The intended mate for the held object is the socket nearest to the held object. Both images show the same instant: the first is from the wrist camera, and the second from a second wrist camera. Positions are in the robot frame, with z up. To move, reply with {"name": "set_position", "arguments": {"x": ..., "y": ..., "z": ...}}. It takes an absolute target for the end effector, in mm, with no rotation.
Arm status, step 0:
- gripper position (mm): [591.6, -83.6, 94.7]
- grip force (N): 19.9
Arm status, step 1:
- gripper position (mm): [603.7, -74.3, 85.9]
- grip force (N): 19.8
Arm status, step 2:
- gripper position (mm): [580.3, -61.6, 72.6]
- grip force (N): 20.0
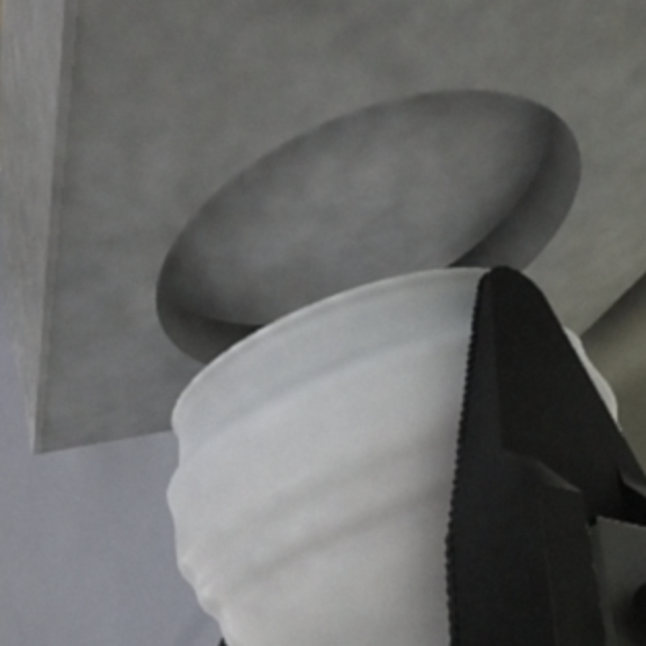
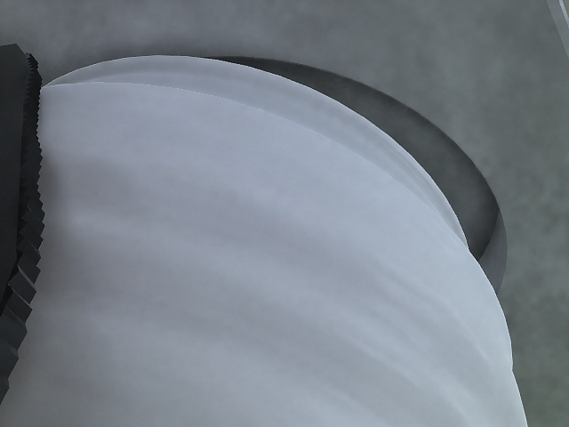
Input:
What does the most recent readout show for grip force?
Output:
20.0 N
